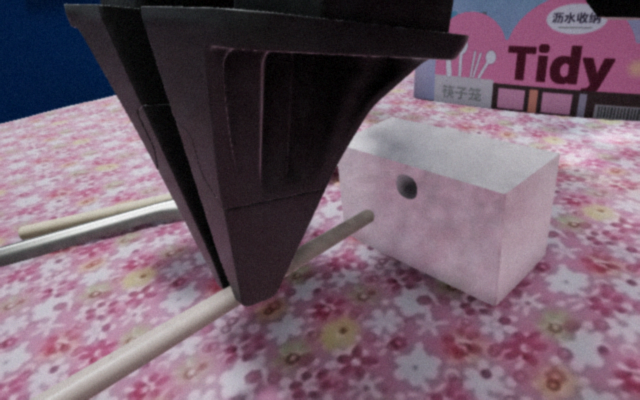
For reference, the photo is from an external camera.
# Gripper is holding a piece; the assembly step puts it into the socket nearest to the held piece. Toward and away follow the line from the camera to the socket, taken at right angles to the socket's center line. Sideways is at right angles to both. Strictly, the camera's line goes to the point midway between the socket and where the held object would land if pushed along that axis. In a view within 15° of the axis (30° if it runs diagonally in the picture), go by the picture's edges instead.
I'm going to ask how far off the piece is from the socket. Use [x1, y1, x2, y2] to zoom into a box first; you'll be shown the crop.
[270, 120, 430, 280]
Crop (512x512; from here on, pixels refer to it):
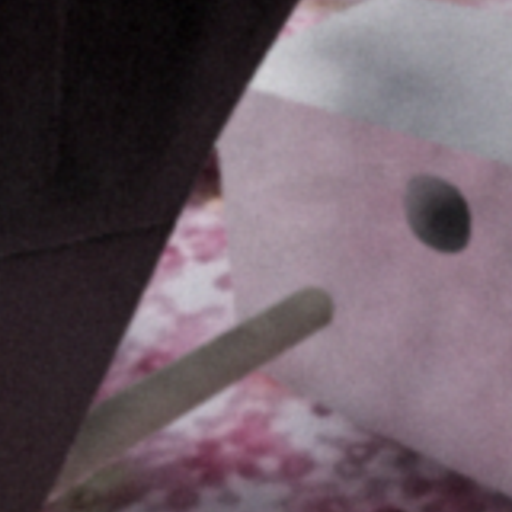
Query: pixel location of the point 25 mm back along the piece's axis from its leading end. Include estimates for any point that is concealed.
x=138, y=411
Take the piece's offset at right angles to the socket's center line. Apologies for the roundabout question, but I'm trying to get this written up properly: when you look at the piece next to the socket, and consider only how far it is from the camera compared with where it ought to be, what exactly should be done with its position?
Move it closer to the camera
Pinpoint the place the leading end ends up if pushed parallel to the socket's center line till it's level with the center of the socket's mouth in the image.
x=438, y=232
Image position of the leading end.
x=321, y=302
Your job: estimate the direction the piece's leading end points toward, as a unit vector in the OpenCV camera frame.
[0.74, -0.39, 0.55]
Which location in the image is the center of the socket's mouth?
x=436, y=213
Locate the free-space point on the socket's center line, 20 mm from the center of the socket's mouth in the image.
x=311, y=287
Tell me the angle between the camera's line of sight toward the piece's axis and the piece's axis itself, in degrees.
52.0°
